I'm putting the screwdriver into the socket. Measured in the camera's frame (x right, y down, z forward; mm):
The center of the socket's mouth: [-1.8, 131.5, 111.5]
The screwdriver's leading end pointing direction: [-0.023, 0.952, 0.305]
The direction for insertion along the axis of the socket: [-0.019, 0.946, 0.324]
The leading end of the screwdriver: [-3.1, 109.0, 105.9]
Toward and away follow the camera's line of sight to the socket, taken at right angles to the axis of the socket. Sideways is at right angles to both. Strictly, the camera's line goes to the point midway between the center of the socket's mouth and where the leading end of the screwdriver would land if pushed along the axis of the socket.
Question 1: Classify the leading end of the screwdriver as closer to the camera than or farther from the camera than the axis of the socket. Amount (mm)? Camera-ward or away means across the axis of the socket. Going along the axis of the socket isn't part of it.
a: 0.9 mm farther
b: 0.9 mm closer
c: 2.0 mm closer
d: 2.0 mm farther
d
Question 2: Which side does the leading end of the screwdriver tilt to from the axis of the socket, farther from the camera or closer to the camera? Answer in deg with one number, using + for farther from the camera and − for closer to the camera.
-1.1
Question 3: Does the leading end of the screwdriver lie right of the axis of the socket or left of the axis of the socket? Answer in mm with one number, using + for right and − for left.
-1.8
